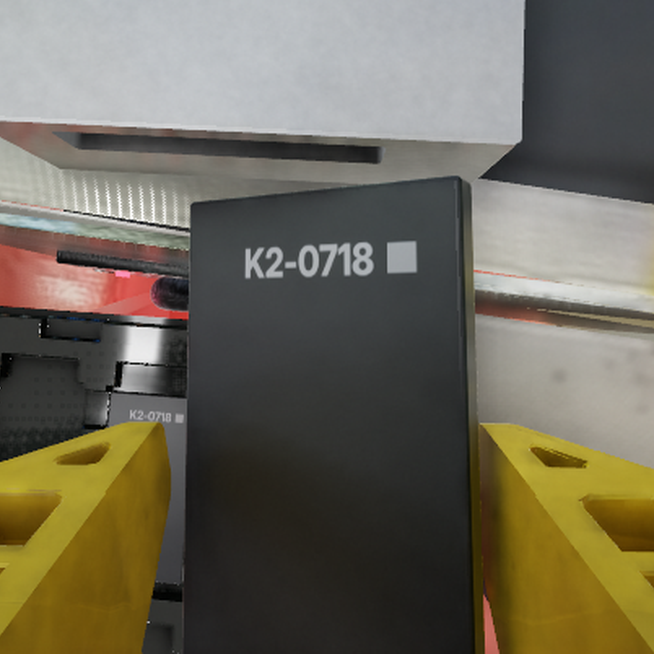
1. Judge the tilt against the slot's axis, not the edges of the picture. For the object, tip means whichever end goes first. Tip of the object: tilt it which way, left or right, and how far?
3° to the right
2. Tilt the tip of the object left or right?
Right
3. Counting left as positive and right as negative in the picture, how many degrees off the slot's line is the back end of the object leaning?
-3°
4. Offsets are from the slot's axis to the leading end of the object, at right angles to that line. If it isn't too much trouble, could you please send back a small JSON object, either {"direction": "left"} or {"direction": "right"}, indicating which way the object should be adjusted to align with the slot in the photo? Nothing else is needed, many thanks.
{"direction": "left"}
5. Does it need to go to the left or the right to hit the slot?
left
